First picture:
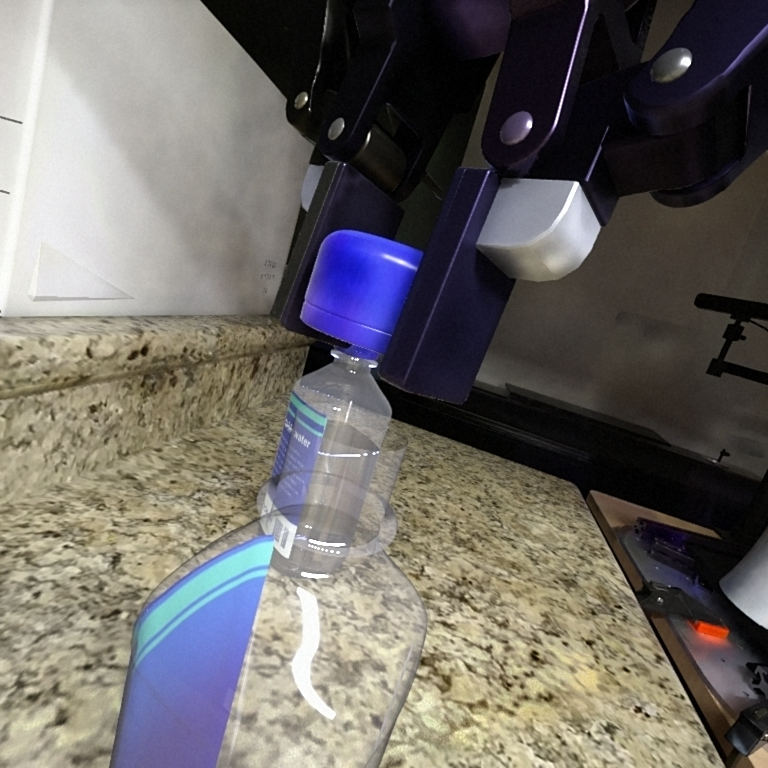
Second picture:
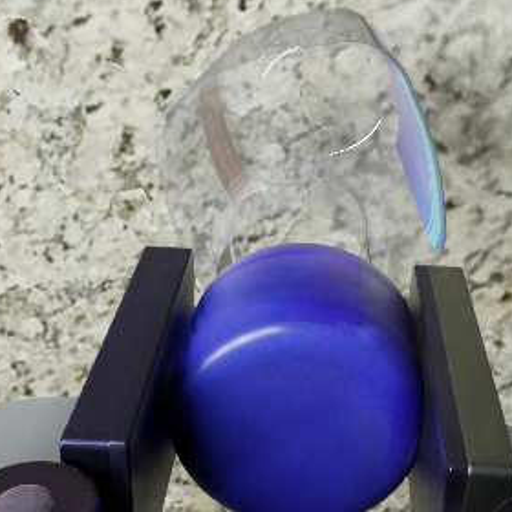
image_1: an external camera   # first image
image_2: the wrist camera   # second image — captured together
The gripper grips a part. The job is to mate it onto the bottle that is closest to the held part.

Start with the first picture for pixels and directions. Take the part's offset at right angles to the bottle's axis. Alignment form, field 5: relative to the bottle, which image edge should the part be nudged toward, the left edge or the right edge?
Right edge
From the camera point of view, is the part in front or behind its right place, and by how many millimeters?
Behind, 1.1 mm
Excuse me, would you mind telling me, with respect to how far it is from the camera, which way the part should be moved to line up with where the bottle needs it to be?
Nearer the camera
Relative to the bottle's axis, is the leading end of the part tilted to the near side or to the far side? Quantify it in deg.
1.2 degrees to the near side
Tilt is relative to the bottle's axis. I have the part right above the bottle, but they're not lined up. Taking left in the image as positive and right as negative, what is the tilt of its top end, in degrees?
-1.9°
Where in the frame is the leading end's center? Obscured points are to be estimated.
(370, 340)
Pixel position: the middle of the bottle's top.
(331, 499)
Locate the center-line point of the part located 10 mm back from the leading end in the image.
(384, 295)
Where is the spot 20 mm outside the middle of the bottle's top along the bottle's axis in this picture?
(354, 419)
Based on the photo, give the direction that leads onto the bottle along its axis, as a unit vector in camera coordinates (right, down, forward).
[-0.28, 0.94, 0.22]
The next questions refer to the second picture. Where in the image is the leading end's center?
(303, 345)
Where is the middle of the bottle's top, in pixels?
(298, 244)
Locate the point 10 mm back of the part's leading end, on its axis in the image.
(299, 388)
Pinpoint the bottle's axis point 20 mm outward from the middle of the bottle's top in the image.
(294, 291)
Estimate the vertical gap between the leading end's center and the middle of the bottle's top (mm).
37.5
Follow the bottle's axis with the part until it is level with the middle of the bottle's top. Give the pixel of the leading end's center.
(308, 243)
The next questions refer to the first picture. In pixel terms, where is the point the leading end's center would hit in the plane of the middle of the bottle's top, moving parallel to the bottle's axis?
(325, 495)
